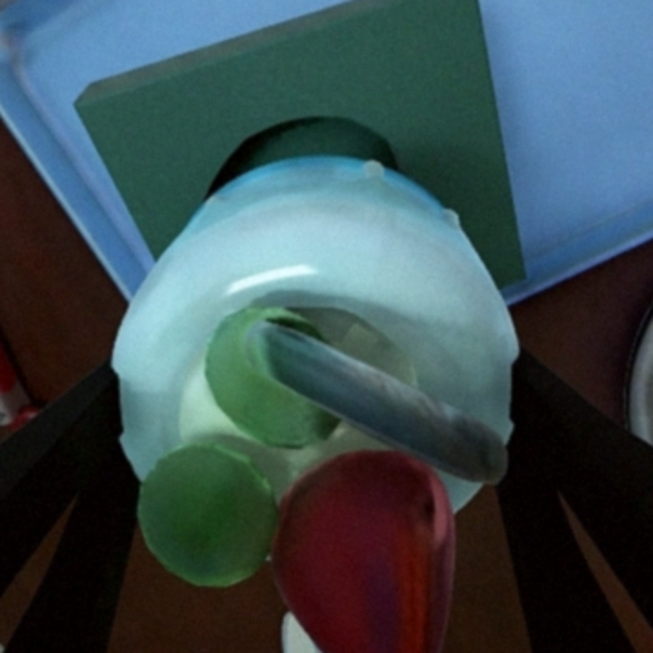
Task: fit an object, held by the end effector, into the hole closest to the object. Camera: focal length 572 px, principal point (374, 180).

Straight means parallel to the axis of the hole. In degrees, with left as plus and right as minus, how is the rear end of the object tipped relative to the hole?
+10.1°

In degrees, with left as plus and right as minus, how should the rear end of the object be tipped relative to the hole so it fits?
-10.1°

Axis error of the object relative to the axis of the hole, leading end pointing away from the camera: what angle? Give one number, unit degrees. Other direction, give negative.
7.9

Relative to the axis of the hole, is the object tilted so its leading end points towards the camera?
no

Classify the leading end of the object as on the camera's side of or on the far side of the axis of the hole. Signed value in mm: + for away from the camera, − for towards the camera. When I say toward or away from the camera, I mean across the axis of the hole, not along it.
-12.2

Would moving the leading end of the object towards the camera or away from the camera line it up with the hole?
away

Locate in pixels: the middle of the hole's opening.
(315, 220)

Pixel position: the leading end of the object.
(324, 304)

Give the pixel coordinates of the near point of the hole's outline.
(279, 121)

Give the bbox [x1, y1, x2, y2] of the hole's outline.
[202, 116, 418, 312]

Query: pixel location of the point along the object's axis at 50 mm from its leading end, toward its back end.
(316, 501)

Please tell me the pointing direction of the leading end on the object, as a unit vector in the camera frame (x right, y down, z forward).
[-0.06, -0.31, 0.95]

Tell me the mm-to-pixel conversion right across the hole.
3.2

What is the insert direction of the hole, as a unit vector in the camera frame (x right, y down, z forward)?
[-0.27, -0.37, 0.89]

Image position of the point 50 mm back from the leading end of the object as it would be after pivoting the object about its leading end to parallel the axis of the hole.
(393, 513)

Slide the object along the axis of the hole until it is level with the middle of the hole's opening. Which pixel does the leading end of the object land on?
(287, 193)

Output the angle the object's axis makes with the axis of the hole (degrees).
12.8 degrees
